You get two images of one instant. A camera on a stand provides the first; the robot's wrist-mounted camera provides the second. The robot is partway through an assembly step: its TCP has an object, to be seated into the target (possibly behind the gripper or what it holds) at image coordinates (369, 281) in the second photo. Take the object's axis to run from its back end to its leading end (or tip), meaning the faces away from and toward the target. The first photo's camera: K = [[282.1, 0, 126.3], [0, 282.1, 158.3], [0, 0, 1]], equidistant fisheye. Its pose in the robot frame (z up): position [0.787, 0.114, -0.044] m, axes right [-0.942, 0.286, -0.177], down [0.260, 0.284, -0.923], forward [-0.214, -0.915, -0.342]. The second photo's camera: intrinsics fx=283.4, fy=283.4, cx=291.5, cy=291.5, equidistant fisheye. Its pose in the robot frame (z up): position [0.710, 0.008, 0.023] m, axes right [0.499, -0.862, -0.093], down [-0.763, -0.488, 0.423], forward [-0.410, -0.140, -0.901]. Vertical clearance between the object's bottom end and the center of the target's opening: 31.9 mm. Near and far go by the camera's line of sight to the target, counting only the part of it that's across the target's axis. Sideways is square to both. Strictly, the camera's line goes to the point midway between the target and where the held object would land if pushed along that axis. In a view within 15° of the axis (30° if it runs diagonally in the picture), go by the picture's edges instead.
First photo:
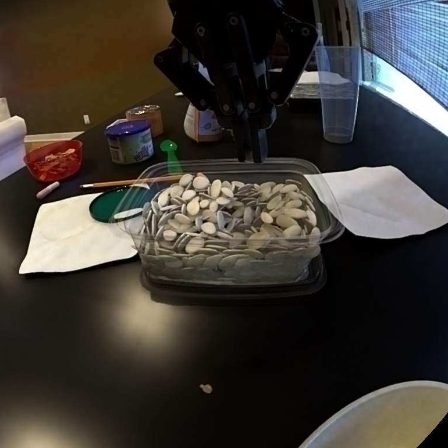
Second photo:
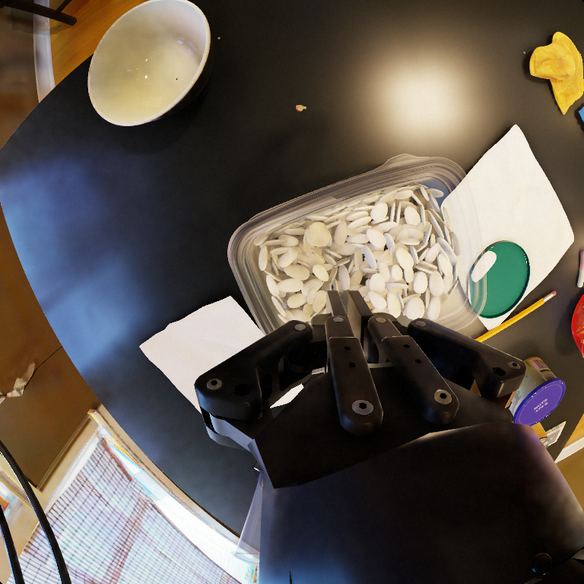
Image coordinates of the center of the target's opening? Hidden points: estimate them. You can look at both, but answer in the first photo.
[228, 189]

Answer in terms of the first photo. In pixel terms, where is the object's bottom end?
[251, 157]

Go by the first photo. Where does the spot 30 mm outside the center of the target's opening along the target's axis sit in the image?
[227, 157]

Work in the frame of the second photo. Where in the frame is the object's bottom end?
[344, 304]

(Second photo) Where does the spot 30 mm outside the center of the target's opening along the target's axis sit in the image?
[377, 300]

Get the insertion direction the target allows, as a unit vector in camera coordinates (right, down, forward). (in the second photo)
[0.09, -0.42, 0.90]

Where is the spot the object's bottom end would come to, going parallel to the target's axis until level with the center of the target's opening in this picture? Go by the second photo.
[341, 283]

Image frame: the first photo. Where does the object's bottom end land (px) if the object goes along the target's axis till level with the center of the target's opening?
[251, 192]

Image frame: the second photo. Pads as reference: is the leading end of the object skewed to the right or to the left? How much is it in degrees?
Unclear from this view: probably between 36 degrees left and 19 degrees right. A closer look or another angle would help.

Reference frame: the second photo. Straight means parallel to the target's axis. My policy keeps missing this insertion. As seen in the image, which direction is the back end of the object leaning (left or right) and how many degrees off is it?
Right, 11 degrees

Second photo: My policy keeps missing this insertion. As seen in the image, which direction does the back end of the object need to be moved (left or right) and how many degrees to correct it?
Left, 11 degrees

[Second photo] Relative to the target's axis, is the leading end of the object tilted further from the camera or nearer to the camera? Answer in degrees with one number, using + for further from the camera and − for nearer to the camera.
1

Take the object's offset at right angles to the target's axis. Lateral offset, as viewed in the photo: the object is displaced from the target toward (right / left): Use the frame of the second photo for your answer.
Left

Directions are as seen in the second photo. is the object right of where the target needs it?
no
